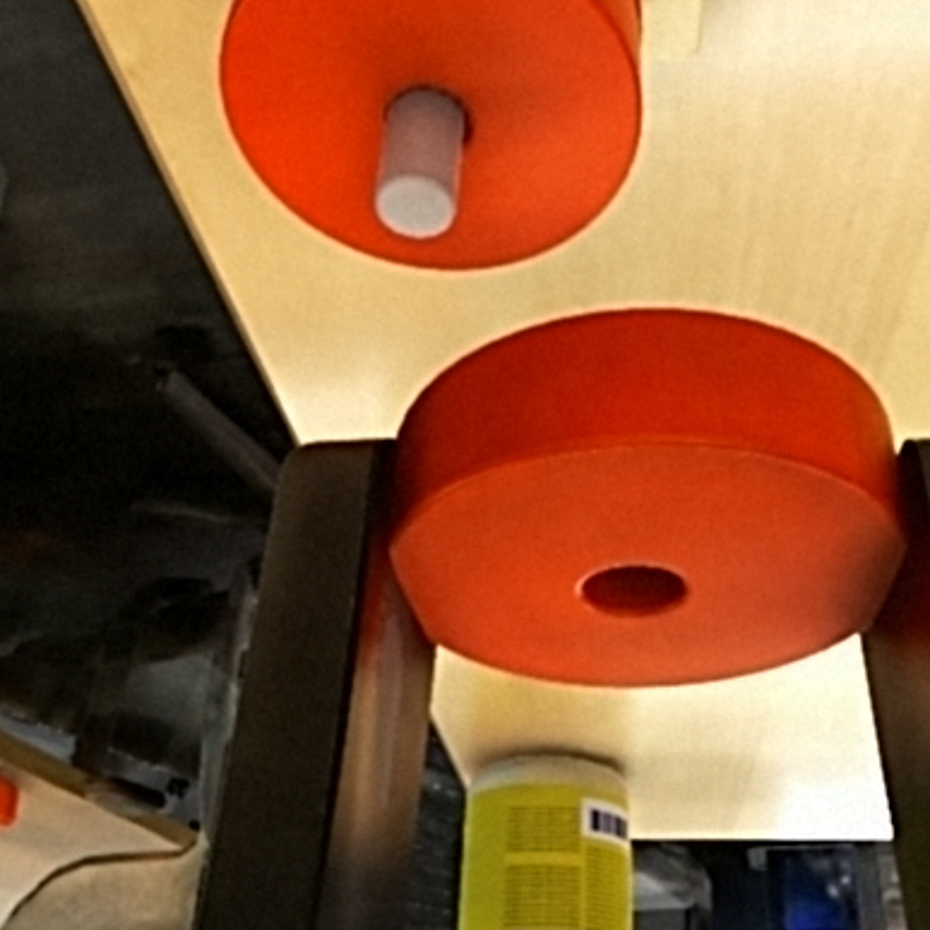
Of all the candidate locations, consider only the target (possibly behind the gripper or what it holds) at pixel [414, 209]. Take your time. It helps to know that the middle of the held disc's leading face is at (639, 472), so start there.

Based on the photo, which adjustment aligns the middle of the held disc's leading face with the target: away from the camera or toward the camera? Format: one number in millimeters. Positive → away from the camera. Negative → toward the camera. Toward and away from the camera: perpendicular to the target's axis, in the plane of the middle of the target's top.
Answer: -2.8
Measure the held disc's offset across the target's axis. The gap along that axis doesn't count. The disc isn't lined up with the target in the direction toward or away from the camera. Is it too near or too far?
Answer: Too far
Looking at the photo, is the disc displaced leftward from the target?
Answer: No
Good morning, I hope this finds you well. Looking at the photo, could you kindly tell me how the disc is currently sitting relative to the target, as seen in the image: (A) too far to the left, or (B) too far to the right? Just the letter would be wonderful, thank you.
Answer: B
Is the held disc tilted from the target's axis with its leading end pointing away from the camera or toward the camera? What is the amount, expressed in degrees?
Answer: Away, 1°
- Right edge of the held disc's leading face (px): (879, 482)
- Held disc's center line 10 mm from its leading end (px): (643, 589)
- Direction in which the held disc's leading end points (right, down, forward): [0.01, -0.86, 0.51]
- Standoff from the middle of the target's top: 23.3 mm
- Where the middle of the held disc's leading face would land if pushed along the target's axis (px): (633, 247)
